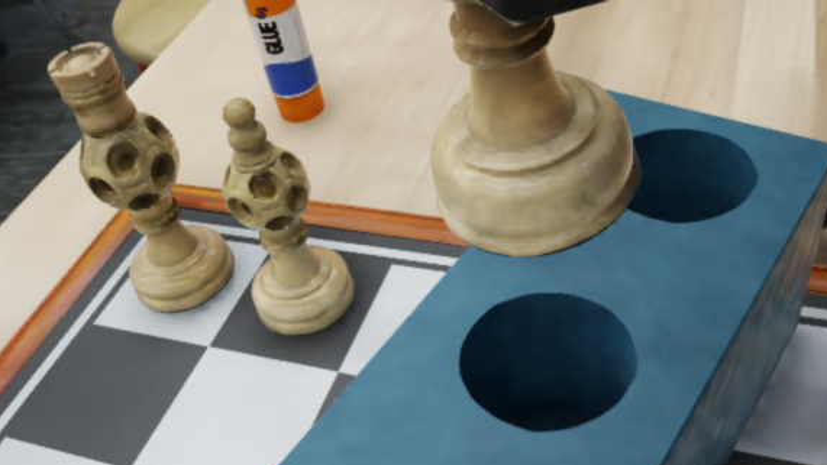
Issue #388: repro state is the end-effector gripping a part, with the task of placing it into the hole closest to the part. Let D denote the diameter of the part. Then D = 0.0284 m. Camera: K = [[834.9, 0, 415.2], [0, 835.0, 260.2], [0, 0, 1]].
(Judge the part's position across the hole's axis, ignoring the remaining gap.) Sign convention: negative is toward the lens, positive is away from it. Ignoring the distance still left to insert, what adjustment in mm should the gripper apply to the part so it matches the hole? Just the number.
-3

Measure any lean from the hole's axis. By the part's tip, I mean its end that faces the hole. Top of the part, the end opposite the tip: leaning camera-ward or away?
Camera-ward

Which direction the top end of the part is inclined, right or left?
It is inclined to the left.

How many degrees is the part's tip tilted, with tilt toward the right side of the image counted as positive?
6°

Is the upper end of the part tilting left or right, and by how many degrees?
Left, 6 degrees
